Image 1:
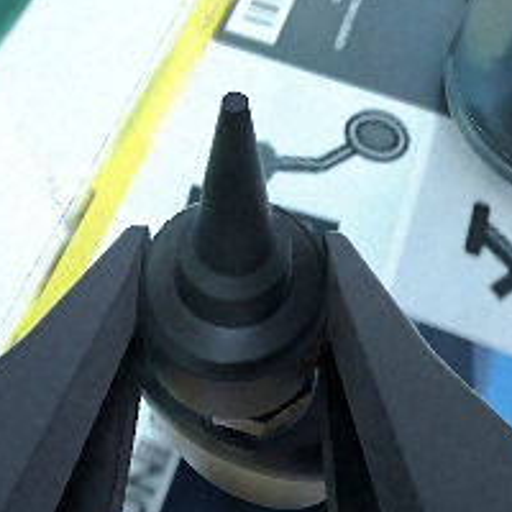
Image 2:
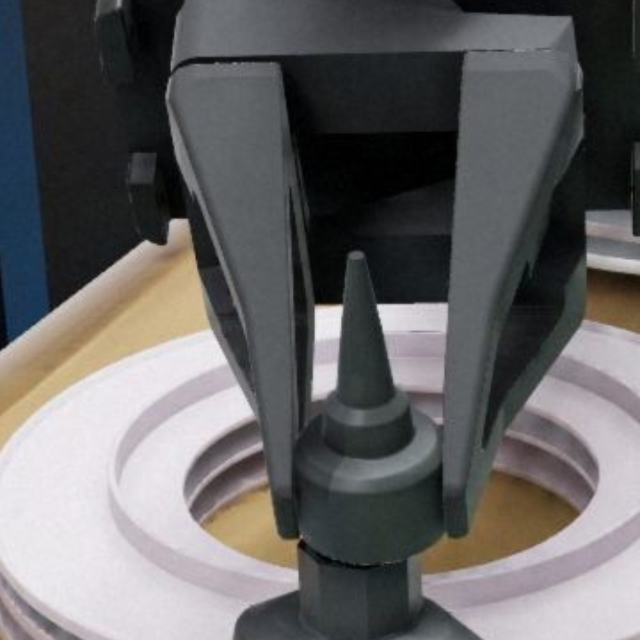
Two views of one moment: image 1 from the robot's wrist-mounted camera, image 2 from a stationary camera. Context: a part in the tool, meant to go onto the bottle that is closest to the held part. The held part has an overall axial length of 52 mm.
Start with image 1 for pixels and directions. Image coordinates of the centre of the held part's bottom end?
(233, 325)
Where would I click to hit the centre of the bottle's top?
(253, 346)
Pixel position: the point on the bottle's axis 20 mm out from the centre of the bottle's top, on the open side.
(254, 309)
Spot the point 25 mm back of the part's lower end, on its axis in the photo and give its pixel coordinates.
(234, 241)
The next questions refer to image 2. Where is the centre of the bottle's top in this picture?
(358, 539)
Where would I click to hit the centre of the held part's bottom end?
(374, 519)
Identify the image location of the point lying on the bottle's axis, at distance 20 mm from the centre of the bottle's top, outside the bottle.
(353, 434)
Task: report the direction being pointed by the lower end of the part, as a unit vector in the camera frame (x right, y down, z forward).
[0.05, 0.83, 0.55]
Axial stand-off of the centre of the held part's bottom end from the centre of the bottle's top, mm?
5.0 mm
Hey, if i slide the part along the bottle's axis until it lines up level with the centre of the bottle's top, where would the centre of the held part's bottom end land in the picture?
(375, 545)
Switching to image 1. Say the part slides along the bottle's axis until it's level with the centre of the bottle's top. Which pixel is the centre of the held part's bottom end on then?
(234, 333)
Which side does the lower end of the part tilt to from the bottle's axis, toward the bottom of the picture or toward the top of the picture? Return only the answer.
Down
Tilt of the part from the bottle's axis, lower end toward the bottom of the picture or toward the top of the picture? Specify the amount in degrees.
8° down
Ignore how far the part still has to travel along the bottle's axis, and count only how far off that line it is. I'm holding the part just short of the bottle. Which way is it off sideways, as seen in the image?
Left.
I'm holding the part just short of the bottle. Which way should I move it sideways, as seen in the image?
Right.
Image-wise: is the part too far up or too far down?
Too far up
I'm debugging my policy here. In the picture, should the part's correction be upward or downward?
Downward
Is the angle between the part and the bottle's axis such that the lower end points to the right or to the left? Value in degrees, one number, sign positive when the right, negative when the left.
-1
